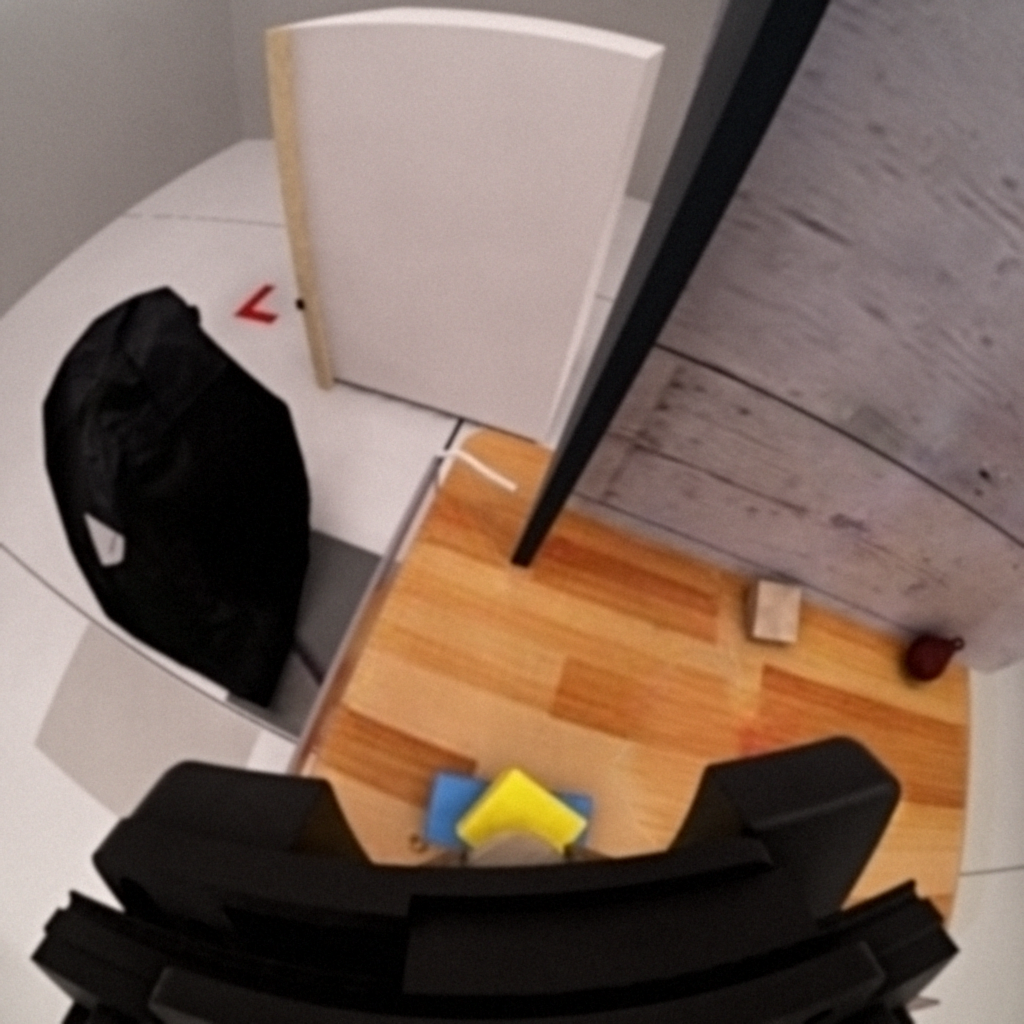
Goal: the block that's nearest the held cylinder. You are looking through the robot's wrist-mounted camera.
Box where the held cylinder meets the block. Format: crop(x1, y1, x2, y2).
crop(280, 654, 650, 1024)
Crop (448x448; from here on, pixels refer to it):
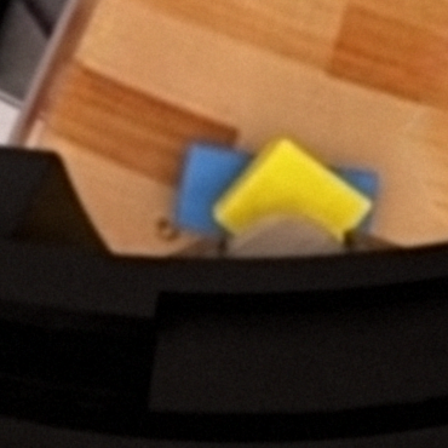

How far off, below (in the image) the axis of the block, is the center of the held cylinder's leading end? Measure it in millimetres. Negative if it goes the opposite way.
+14.2

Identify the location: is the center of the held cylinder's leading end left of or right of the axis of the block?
Left

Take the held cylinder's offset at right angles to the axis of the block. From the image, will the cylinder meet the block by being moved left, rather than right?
No

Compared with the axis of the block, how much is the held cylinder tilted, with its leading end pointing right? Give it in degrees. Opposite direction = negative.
+7

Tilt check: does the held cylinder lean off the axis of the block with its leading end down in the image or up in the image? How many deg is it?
Down, 1°
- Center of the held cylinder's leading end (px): (285, 264)
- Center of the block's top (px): (295, 212)
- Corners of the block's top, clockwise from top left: (284, 136), (374, 203), (306, 287), (213, 218)
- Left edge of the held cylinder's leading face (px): (227, 263)
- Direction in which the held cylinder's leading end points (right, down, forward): [0.00, 0.53, 0.85]
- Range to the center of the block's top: 18.1 cm
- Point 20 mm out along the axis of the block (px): (307, 219)

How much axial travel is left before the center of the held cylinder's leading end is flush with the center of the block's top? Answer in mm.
Hard to tell when looking along the axis: probably 3 to 22 mm. A side view would help.
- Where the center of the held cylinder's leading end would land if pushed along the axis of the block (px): (282, 260)
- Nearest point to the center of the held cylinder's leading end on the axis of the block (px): (298, 214)
